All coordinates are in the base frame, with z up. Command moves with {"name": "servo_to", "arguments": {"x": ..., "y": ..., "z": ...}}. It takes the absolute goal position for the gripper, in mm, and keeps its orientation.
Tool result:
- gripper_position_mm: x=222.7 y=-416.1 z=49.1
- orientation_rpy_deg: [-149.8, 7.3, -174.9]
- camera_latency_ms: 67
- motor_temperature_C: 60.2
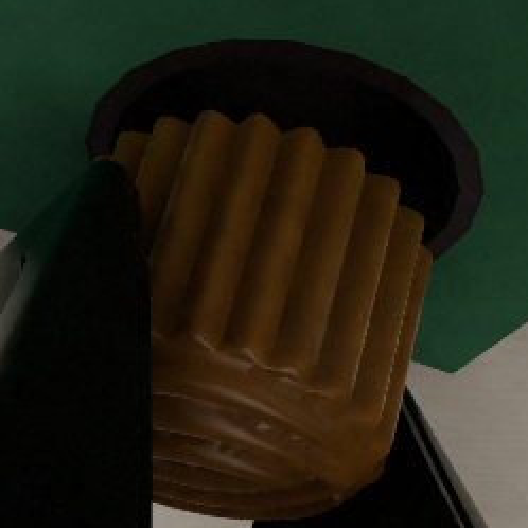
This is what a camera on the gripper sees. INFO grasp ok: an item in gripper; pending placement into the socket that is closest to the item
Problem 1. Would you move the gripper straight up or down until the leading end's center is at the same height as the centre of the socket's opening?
{"name": "servo_to", "arguments": {"x": 222.7, "y": -416.1, "z": 43.2}}
